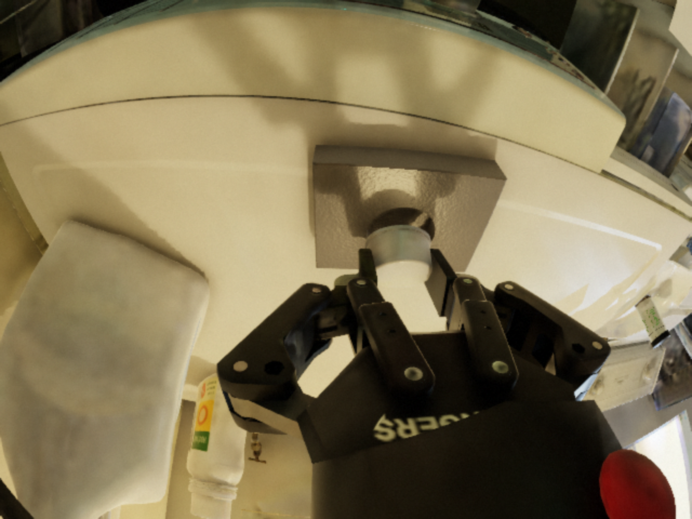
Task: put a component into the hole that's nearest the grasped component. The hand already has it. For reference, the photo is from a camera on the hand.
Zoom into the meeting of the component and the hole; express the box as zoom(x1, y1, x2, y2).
zoom(320, 150, 480, 310)
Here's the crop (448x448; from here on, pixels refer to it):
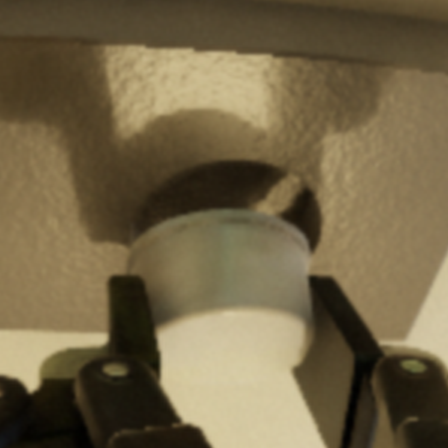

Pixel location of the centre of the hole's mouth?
(227, 234)

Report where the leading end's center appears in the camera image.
(217, 261)

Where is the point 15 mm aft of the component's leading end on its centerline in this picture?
(223, 327)

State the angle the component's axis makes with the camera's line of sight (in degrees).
59

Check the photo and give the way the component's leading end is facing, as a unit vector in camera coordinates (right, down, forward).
[0.00, -0.88, 0.48]

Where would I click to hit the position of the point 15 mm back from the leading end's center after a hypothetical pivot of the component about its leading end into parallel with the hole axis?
(226, 317)

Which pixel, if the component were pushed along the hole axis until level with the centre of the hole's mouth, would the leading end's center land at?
(214, 238)

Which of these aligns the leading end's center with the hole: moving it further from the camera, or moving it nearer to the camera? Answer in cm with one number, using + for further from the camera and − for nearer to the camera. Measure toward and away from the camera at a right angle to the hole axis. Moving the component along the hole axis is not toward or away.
-0.03

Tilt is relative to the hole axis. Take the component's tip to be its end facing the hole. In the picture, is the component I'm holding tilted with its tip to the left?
No

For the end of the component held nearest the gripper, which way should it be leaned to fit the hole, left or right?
right

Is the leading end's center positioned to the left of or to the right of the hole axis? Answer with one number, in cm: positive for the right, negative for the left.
-0.28

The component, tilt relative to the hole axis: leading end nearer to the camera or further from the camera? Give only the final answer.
Nearer

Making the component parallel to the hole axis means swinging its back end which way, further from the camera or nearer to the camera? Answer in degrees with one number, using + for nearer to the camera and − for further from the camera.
13
